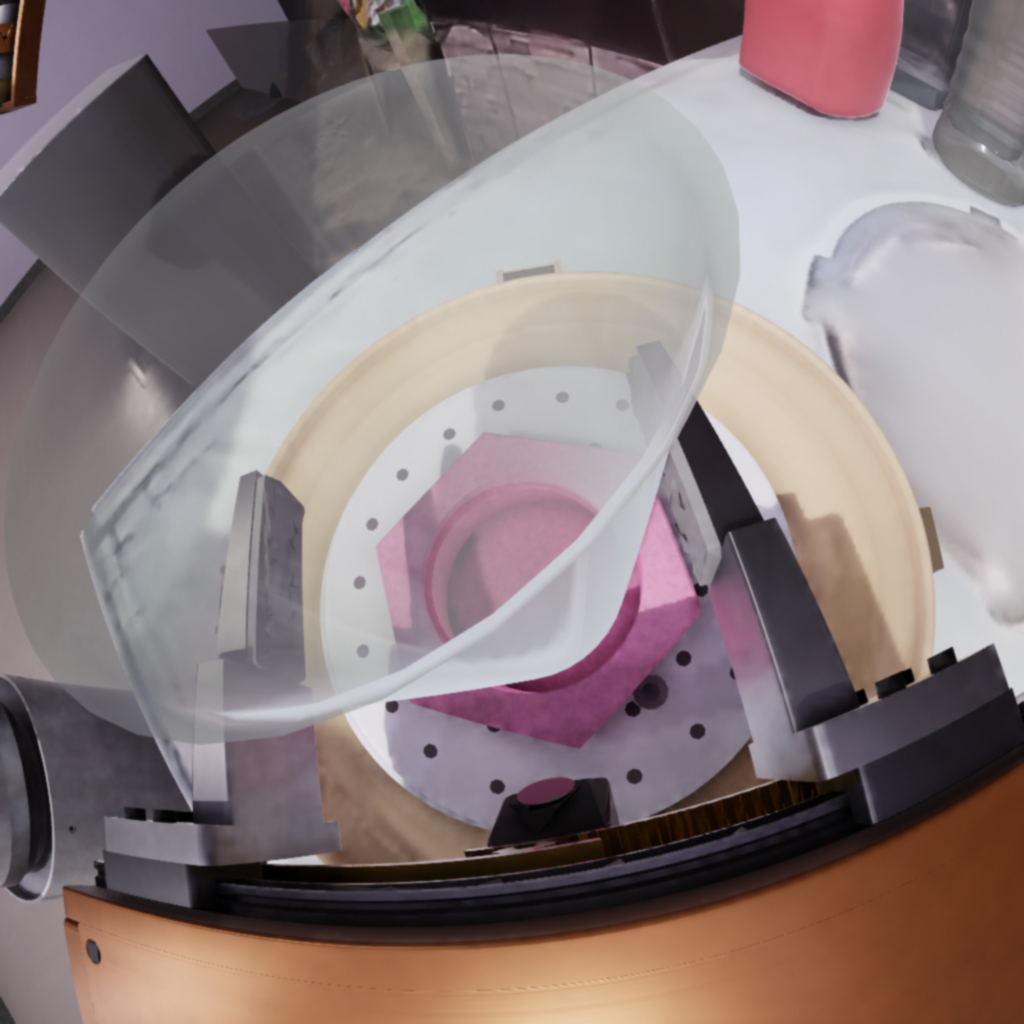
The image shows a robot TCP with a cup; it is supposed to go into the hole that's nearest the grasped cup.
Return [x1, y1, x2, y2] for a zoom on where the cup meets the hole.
[120, 330, 740, 950]
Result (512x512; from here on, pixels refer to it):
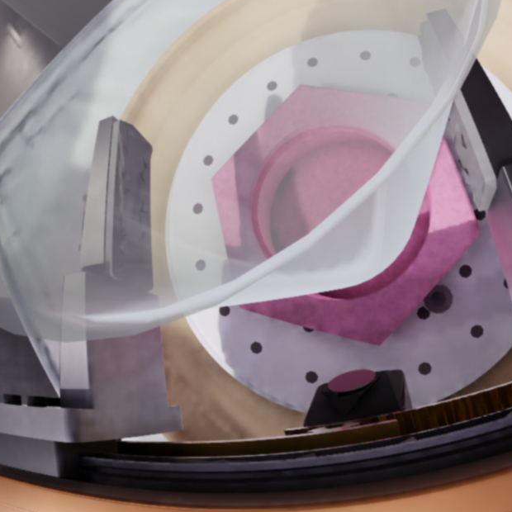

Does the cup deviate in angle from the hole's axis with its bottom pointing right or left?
Right

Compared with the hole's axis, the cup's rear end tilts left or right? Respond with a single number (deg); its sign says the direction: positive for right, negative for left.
-2

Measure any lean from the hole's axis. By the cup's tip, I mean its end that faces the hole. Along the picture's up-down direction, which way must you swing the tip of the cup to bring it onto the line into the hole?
Upward

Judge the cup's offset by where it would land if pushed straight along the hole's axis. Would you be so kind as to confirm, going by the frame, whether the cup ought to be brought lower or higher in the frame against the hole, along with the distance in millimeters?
Higher, 0.8 mm

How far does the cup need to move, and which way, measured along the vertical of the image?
0.8 mm toward the top

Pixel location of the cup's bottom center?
(332, 204)

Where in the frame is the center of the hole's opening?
(336, 204)

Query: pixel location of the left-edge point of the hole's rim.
(247, 208)

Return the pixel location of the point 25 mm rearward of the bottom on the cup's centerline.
(312, 181)

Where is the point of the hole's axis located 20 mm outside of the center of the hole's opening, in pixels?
(324, 190)

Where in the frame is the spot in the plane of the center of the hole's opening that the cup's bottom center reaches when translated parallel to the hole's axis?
(335, 207)

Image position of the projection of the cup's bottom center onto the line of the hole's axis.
(333, 201)
